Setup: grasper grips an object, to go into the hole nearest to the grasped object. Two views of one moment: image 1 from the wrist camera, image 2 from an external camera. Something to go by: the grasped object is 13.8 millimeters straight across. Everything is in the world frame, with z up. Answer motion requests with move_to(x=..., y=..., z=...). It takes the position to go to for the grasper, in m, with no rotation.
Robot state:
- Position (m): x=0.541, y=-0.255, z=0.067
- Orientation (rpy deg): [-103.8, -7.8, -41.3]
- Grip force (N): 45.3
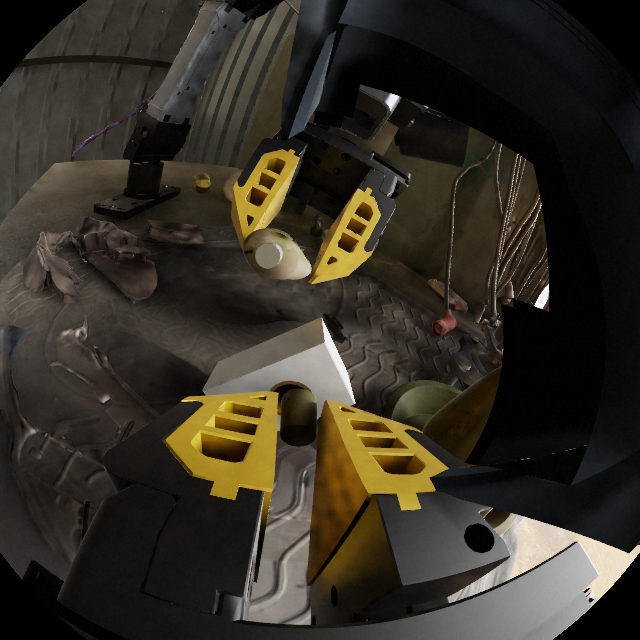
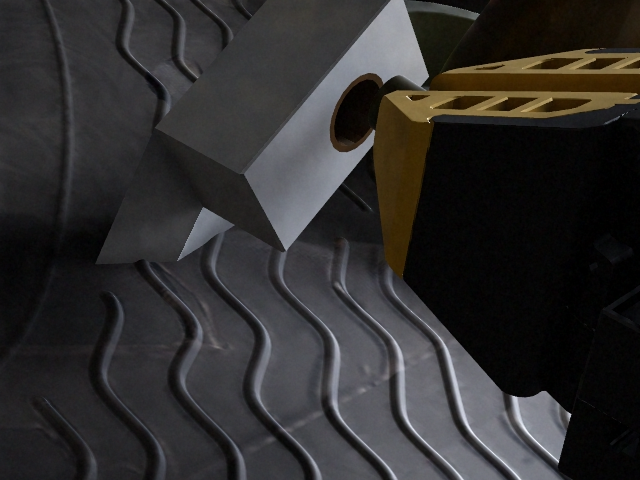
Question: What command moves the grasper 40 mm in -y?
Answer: move_to(x=0.541, y=-0.295, z=0.067)

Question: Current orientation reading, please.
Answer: [-103.8, -7.8, -41.3]
